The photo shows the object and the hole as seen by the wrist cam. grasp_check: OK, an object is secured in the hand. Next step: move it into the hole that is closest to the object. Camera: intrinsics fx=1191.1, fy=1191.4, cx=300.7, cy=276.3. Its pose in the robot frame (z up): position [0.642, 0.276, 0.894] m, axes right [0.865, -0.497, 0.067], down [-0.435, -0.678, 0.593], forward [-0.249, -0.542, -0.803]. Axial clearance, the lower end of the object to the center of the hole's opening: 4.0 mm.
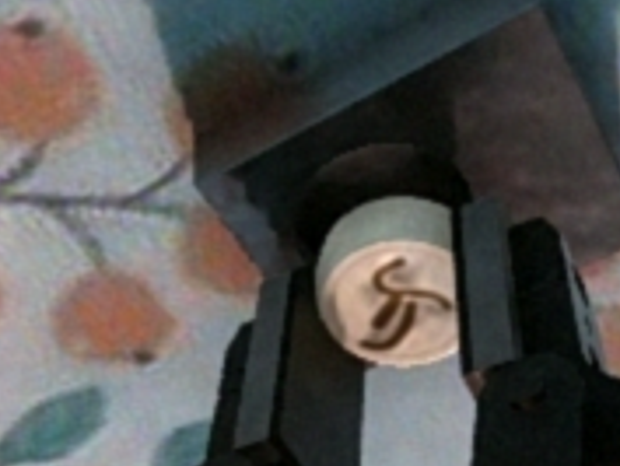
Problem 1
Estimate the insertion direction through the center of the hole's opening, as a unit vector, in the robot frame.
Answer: [0.00, 0.00, -1.00]

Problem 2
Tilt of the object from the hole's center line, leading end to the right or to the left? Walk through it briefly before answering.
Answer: Leading end at [401, 262]
10 mm back along its center line: [401, 303]
If it were straight, that would be at [411, 302]
The difference has a component of 9.5 px to the left
At about 6.97 px/mm, that's 9.5 / 6.97 = 1.4 mm
Its tail end leans asin(1.4 / 10) = 8° that way, so its leading end points to the right
Answer: right

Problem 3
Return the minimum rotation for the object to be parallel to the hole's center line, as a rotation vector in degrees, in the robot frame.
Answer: [3, 7, 0]

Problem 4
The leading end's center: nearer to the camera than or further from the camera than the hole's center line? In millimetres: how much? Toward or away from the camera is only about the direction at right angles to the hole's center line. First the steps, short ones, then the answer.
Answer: Leading end at [401, 262], hole at [384, 222]
Gap along the axis ≈ 4.0 mm
Pushed straight in, it lands at [398, 246]
Its miss has a component of 26.5 px further from the camera
Scale that way ≈ 5.36 px/mm
Offset = 26.5 / 5.36 = 4.9 mm
Answer: further, 4.9 mm

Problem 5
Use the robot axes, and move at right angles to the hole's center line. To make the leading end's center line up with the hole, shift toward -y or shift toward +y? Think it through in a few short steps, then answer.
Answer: Move to the right ≈ -1.3 mm, along [0.96, -0.29, 0.00]
Move further from the camera ≈ -4.9 mm, along [-0.29, -0.96, 0.00]
y: -1.3 × -0.29 + -4.9 × -0.96 = 5.1 mm
Answer: +y

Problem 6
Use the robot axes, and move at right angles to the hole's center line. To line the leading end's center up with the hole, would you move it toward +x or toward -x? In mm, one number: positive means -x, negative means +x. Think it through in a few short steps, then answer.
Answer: Move to the right ≈ -1.3 mm, along [0.96, -0.29, 0.00]
Move further from the camera ≈ -4.9 mm, along [-0.29, -0.96, 0.00]
x: -1.3 × 0.96 + -4.9 × -0.29 = 0.2 mm
Answer: -0.2

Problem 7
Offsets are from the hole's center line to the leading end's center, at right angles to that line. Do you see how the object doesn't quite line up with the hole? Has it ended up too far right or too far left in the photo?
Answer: It's ended up too far right.

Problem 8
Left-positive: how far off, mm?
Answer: -1.3 mm
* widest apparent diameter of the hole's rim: 184 px
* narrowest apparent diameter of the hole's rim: 151 px
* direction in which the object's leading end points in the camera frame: [0.07, -0.61, 0.79]
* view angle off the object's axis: 37°
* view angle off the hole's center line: 35°
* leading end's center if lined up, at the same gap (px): [387, 238]
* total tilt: 8°
